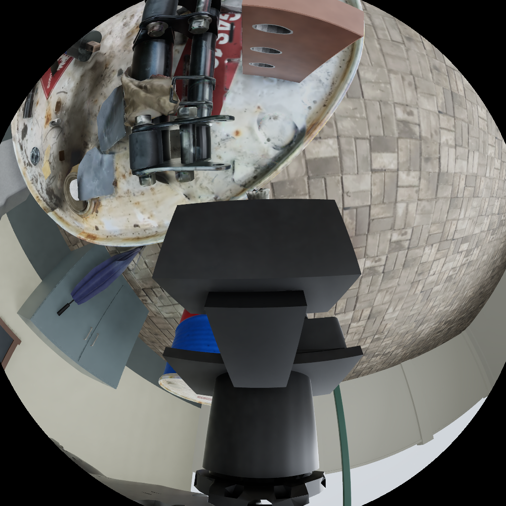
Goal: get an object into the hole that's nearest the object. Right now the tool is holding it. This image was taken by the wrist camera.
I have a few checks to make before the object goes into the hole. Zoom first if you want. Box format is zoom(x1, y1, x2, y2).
zoom(170, 0, 430, 260)
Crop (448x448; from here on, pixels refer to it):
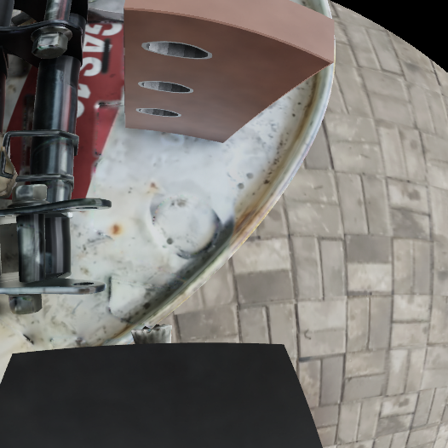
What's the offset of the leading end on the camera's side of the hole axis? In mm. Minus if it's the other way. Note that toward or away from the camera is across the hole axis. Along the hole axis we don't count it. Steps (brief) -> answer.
Leading end at (151, 325), hole at (166, 86)
Gap along the axis ≈ 101.6 mm
Pushed straight in, it lands at (184, 82)
Its miss has a component of 6.8 px closer to the camera
Scale that way ≈ 1.03 px/mm
Offset = 6.8 / 1.03 = 6.6 mm
Answer: 6.6
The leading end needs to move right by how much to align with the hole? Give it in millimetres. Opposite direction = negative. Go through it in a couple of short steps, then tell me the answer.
Leading end at (151, 325), hole at (166, 86)
Gap along the axis ≈ 101.6 mm
Pushed straight in, it lands at (184, 82)
Its miss has a component of 17.5 px right
Scale that way ≈ 2.73 px/mm
Offset = 17.5 / 2.73 = 6.4 mm
Answer: -6.4
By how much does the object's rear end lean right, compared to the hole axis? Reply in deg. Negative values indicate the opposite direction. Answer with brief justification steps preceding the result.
Leading end at (151, 325)
10 mm back along its center line: (152, 348)
If it were straight, that would be at (148, 349)
The difference has a component of 4.2 px right
At about 2.46 px/mm, that's 4.2 / 2.46 = 1.7 mm
Its rear end leans asin(1.7 / 10) = 10° that way, so its leading end points left
Answer: 10
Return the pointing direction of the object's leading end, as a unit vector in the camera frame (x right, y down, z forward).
[-0.06, -0.80, -0.60]
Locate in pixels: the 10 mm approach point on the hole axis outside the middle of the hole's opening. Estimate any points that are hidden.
(163, 106)
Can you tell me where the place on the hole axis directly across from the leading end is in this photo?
(136, 319)
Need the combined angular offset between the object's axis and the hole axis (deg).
10
